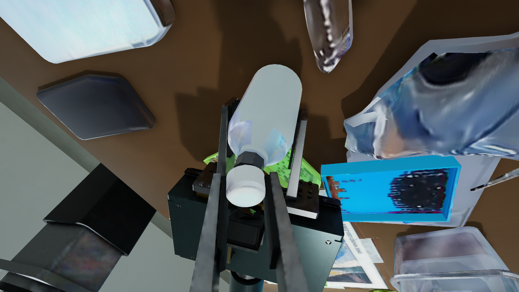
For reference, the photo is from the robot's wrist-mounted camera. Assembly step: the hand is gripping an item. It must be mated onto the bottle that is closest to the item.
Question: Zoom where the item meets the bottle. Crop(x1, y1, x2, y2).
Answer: crop(190, 130, 290, 230)
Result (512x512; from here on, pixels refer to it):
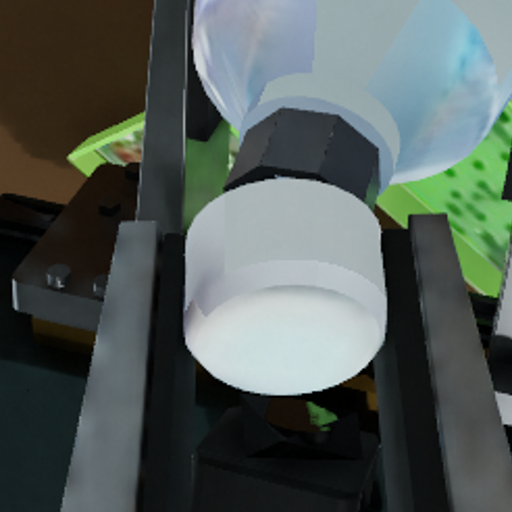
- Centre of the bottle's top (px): [293, 217]
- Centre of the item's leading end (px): [284, 246]
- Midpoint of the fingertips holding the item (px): [286, 295]
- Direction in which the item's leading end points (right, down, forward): [-0.08, -0.67, 0.74]
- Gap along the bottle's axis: 3.4 mm
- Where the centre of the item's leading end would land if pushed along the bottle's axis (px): [292, 223]
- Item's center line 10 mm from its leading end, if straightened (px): [258, 318]
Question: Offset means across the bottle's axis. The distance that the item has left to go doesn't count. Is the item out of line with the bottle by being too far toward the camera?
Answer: No
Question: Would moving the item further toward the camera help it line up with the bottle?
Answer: Yes
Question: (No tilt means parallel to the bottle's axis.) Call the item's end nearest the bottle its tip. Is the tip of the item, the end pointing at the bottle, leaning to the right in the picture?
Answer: No
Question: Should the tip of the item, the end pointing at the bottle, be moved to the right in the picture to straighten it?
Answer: Yes
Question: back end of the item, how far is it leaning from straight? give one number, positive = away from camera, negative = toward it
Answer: -6°
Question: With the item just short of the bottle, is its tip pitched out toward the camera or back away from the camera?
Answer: Back away from the camera
